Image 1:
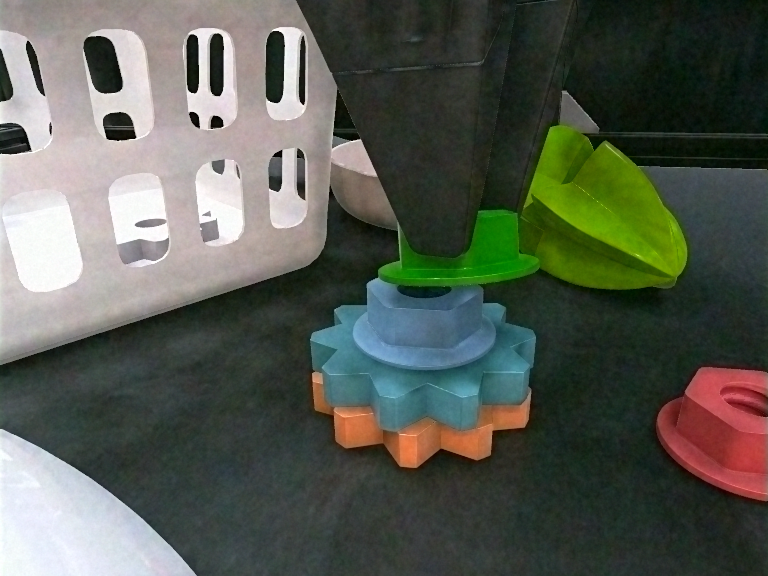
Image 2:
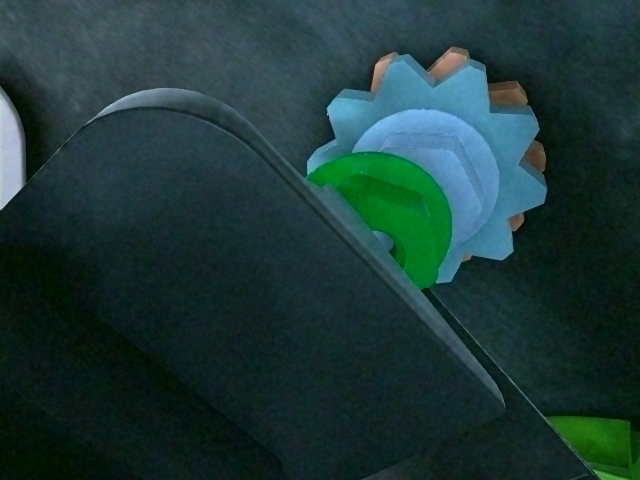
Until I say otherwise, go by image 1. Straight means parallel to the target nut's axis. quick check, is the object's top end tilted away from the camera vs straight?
yes
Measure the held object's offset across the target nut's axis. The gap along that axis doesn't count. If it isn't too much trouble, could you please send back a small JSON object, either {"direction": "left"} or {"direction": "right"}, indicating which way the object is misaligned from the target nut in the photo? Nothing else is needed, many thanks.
{"direction": "right"}
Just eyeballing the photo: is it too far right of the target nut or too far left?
It's too far right.
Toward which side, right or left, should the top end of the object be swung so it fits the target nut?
right
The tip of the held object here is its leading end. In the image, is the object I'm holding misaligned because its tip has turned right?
Yes
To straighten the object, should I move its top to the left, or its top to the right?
Top to the right
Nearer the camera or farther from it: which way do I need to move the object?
Farther from it.
